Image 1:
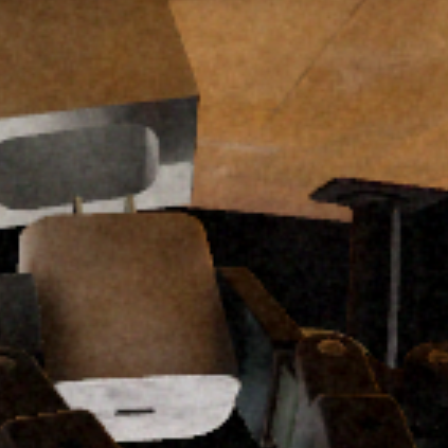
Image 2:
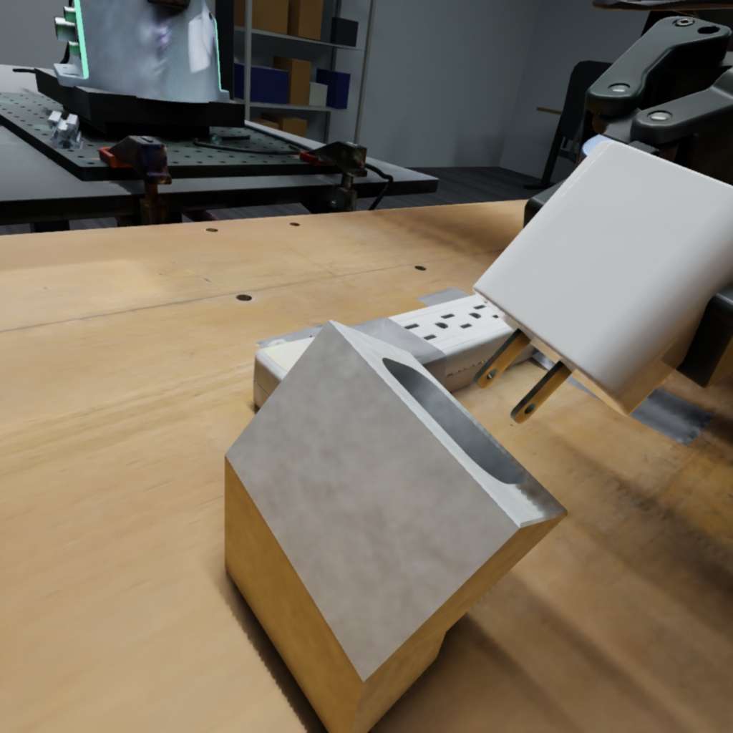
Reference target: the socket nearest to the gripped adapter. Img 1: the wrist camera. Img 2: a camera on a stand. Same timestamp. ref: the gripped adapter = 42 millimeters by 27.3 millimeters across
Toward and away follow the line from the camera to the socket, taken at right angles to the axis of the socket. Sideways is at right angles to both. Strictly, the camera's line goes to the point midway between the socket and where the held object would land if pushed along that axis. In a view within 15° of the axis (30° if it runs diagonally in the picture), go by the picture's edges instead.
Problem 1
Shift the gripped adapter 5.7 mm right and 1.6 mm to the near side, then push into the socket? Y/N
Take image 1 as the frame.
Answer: No. That move goes the wrong way. Tilt the gripped adapter's rear end 3.8° to the far side, pivoting on its leading end. Turn it 8.3° counterclockwise, as seen from its rear end. Move the gripped adapter 5.7 mm left and 1.6 mm to the near side. Then guide it straight in.
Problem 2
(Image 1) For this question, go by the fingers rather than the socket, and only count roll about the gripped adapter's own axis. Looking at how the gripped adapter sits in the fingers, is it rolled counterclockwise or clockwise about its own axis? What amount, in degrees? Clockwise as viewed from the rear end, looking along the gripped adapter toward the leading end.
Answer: 0.0°
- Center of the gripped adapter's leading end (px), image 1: (102, 200)
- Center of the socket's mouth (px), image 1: (73, 168)
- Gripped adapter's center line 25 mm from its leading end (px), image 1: (115, 282)
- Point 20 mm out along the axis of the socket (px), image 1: (82, 232)
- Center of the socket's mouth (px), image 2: (452, 417)
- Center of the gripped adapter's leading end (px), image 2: (495, 402)
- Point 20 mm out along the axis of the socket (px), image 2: (508, 355)
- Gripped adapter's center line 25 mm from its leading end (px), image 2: (572, 319)
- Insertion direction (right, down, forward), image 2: [-0.61, 0.75, 0.24]
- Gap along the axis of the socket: 10.1 mm
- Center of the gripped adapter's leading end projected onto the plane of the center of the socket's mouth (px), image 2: (466, 434)
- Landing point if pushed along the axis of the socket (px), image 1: (96, 169)
